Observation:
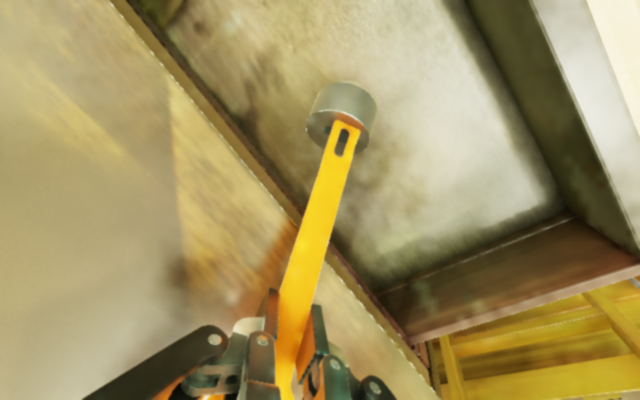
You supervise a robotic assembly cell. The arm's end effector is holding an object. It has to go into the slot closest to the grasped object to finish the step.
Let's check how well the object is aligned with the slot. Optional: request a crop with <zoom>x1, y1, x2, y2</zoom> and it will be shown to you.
<zoom>250, 50, 410, 210</zoom>
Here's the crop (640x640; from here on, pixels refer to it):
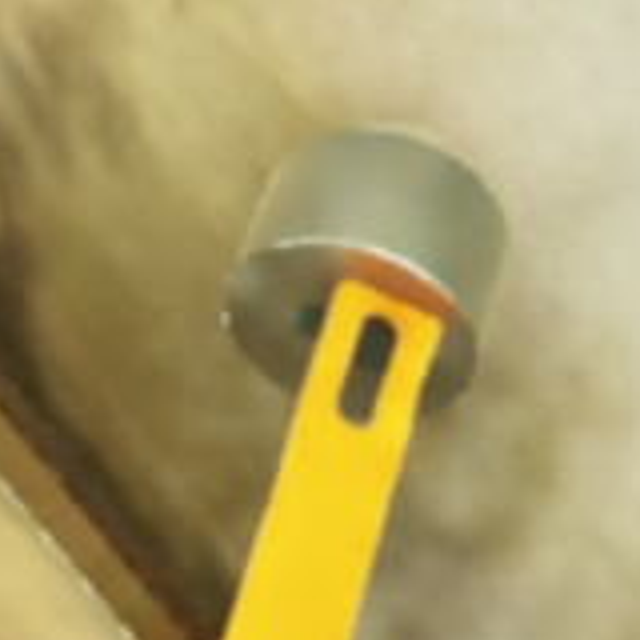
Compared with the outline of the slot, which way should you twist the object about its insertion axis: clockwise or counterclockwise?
Twist it clockwise.
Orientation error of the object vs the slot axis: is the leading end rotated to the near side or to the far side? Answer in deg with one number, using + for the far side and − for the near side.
1
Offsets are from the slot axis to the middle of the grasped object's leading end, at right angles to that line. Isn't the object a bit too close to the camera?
Yes
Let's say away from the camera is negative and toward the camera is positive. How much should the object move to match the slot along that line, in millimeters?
-16.6 mm
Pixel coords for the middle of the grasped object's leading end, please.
(390, 303)
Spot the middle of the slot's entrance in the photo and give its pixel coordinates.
(347, 340)
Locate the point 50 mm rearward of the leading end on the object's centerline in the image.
(324, 515)
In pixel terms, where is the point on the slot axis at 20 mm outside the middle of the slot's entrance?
(321, 416)
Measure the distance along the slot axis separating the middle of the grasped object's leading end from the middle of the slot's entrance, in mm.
1.0 mm
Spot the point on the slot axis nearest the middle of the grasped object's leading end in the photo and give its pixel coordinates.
(346, 344)
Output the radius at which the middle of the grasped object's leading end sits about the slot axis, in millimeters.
17.6 mm
